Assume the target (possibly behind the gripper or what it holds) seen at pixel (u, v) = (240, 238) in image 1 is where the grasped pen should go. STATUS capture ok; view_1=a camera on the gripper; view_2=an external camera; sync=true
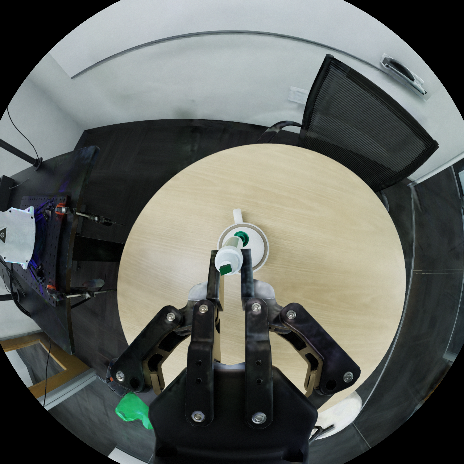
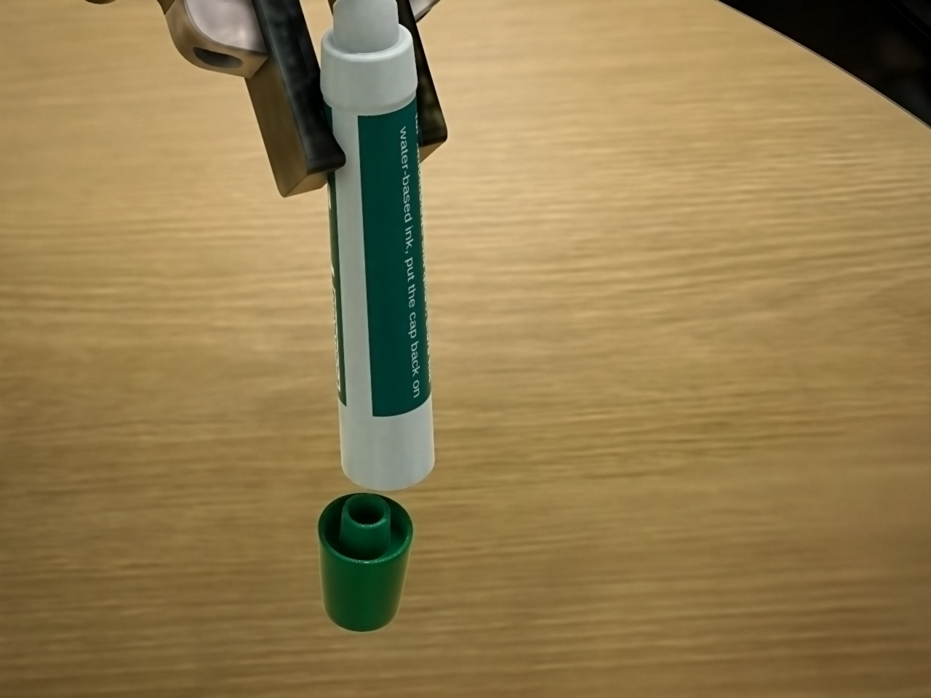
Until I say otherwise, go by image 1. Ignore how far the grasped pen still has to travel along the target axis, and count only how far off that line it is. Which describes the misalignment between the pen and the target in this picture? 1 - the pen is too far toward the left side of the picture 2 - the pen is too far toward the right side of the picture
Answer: 1

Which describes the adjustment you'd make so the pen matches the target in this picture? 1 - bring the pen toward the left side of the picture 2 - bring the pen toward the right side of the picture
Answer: 2

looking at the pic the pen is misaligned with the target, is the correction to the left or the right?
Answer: to the right

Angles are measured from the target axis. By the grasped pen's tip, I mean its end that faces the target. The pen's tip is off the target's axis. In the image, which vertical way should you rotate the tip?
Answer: Down

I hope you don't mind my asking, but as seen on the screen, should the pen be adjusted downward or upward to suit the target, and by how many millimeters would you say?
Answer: Upward, 6.3 mm

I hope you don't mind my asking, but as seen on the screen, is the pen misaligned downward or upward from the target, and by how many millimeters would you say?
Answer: Downward, 6.3 mm

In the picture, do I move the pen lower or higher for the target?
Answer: Move it higher in the picture.
